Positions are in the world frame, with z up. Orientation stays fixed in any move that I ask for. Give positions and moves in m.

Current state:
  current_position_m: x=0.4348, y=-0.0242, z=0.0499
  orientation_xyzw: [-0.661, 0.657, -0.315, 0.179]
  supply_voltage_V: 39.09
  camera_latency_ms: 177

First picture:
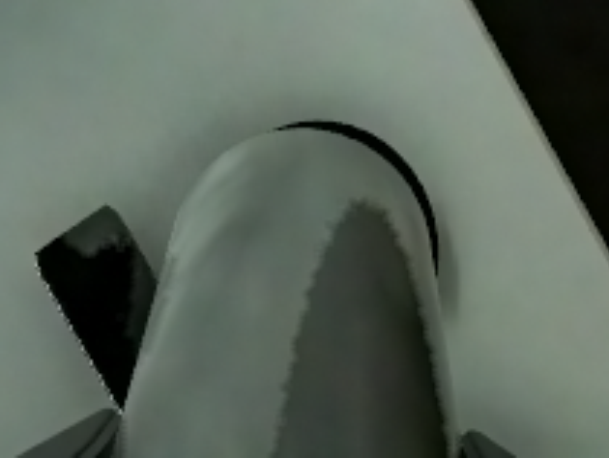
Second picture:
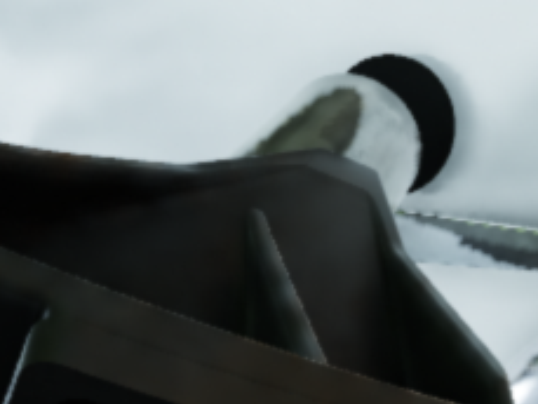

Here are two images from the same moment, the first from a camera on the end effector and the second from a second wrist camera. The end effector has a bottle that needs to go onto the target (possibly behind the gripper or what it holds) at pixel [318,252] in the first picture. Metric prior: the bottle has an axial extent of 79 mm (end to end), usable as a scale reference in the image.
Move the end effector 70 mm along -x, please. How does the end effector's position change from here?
x=-0.0700, y=0.0000, z=0.0000
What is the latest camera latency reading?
177 ms
